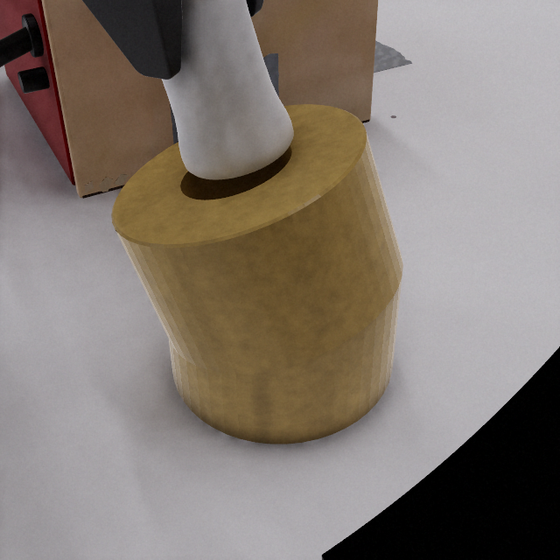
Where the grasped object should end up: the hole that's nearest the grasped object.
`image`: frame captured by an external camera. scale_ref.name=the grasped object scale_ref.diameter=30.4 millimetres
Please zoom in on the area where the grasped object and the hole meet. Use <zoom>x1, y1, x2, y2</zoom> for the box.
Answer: <zoom>70, 0, 410, 340</zoom>
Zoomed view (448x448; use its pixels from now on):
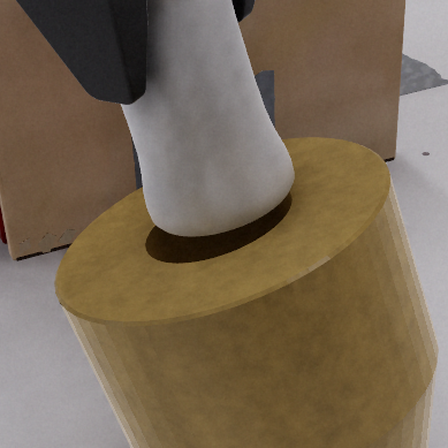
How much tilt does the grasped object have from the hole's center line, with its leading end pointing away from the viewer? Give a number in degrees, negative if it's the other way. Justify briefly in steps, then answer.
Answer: Leading end at [224, 198]
30 mm back along its center line: [177, 60]
If it were straight, that would be at [171, 60]
The difference has a component of 2.4 px toward the viewer
At about 1.54 px/mm, that's 2.4 / 1.54 = 1.6 mm
Its tail end leans asin(1.6 / 30) = 3° that way, so its leading end points away from the viewer
So: 3
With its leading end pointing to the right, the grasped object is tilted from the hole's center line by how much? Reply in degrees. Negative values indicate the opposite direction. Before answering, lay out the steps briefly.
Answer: Leading end at [224, 198]
30 mm back along its center line: [177, 60]
If it were straight, that would be at [171, 60]
The difference has a component of 5.3 px to the right
At about 5.33 px/mm, that's 5.3 / 5.33 = 1.0 mm
Its tail end leans asin(1.0 / 30) = 2° that way, so its leading end points to the left
So: -2
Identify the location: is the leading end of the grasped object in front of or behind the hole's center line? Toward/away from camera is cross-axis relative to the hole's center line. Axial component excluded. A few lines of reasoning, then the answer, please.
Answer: Leading end at [224, 198], hole at [218, 220]
Gap along the axis ≈ 2.4 mm
Pushed straight in, it lands at [227, 209]
Its miss has a component of 7.4 px away from the viewer
Scale that way ≈ 2.03 px/mm
Offset = 7.4 / 2.03 = 3.6 mm
So: Behind
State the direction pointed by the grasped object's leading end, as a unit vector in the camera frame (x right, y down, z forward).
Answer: [0.26, 0.78, 0.57]
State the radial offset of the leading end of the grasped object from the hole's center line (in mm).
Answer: 4.5
